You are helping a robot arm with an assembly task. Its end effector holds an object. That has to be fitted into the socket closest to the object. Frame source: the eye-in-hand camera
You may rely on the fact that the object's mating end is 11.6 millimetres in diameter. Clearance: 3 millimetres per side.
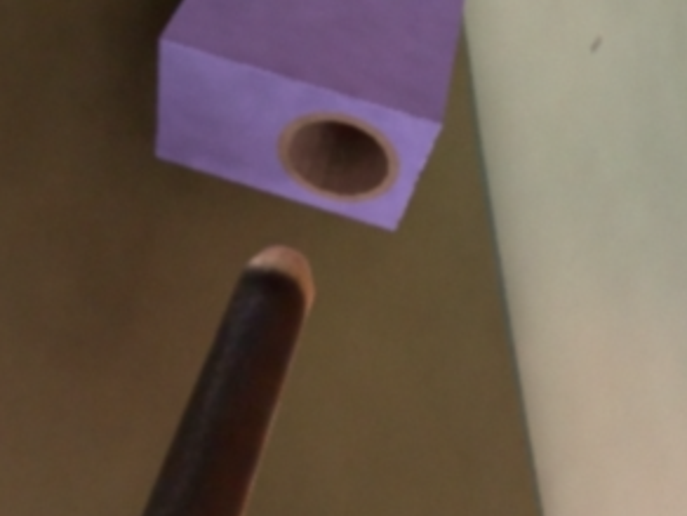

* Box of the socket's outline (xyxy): [287, 120, 388, 195]
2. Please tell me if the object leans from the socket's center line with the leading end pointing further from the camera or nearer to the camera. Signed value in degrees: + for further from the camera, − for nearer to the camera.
0
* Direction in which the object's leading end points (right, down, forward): [0.27, -0.69, 0.67]
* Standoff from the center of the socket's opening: 18.9 mm
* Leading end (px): x=285, y=261
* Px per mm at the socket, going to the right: 6.0
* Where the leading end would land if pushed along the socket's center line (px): x=314, y=174
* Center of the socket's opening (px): x=337, y=159
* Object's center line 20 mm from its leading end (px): x=243, y=375
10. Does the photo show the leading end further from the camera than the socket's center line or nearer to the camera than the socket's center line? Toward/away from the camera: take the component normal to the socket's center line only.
Further
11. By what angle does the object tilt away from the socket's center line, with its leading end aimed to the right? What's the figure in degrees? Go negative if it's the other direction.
1
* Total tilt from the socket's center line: 1°
